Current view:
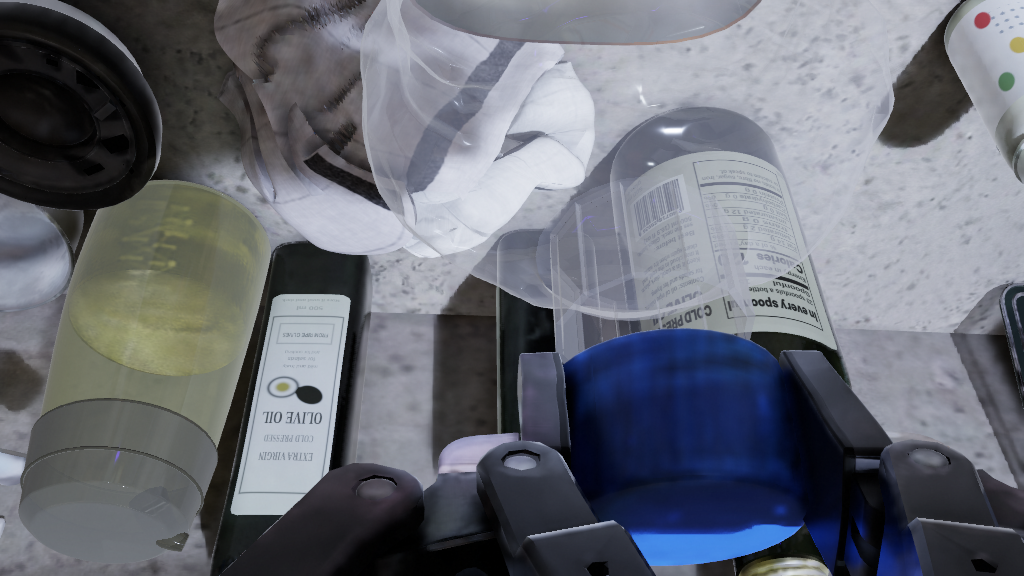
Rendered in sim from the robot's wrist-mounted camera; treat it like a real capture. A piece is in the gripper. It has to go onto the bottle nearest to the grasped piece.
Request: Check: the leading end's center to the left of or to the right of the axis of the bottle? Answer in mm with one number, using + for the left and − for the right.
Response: -0.4
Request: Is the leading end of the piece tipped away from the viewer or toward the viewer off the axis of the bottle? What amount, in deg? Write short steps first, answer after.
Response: Leading end at (663, 386)
20 mm back along its center line: (675, 491)
If it were straight, that would be at (677, 485)
The difference has a component of 6.6 px away from the viewer
At about 2.91 px/mm, that's 6.6 / 2.91 = 2.3 mm
Its rear end leans asin(2.3 / 20) = 7° that way, so its leading end points toward the viewer
=> 7 degrees toward
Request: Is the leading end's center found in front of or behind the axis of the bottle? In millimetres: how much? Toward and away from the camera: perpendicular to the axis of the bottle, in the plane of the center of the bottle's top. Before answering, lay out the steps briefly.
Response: Leading end at (663, 386), bottle at (653, 336)
Gap along the axis ≈ 7.4 mm
Pushed straight on, it lands at (658, 353)
Its miss has a component of 17.6 px away from the viewer
Scale that way ≈ 3.28 px/mm
Offset = 17.6 / 3.28 = 5.4 mm
=> 5.4 mm behind
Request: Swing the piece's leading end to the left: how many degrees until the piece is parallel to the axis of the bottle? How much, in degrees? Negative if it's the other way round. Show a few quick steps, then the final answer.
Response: Leading end at (663, 386)
20 mm back along its center line: (675, 491)
If it were straight, that would be at (677, 485)
The difference has a component of 3.3 px to the left
At about 6.04 px/mm, that's 3.3 / 6.04 = 0.5 mm
Its rear end leans asin(0.5 / 20) = 1° that way, so its leading end points to the right
=> 1
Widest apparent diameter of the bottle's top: 201 px
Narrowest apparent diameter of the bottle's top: 120 px
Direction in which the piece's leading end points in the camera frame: [-0.01, -0.83, 0.56]
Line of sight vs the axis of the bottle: 53 degrees
